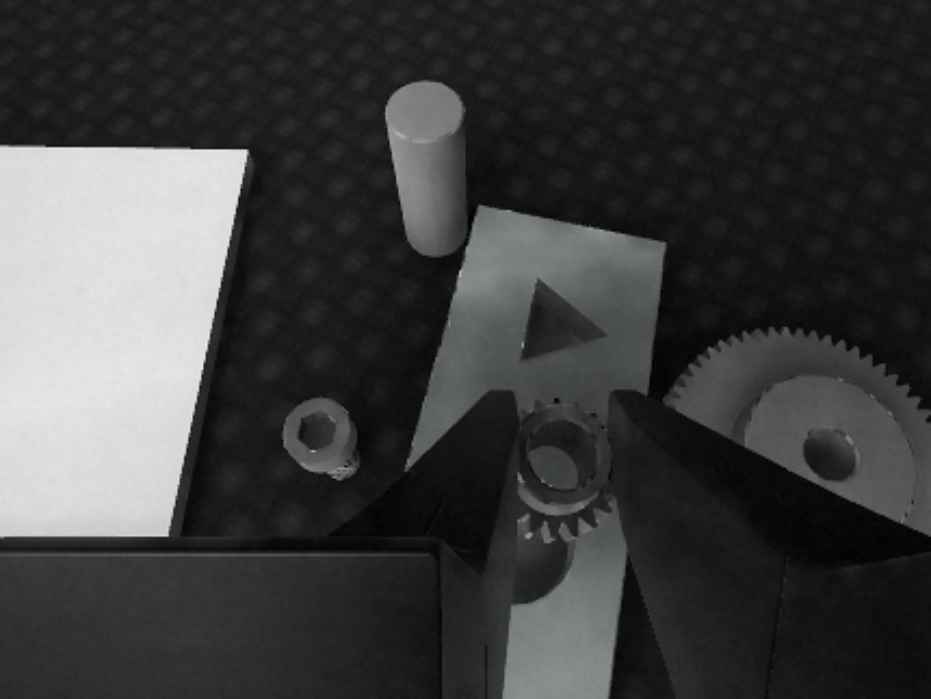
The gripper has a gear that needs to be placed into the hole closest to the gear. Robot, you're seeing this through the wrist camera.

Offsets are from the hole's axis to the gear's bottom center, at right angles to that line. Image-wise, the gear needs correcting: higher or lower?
Lower
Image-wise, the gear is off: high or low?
High
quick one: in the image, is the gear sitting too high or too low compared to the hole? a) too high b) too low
a
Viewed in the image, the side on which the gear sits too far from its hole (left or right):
Right
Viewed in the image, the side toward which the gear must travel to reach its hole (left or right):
Left
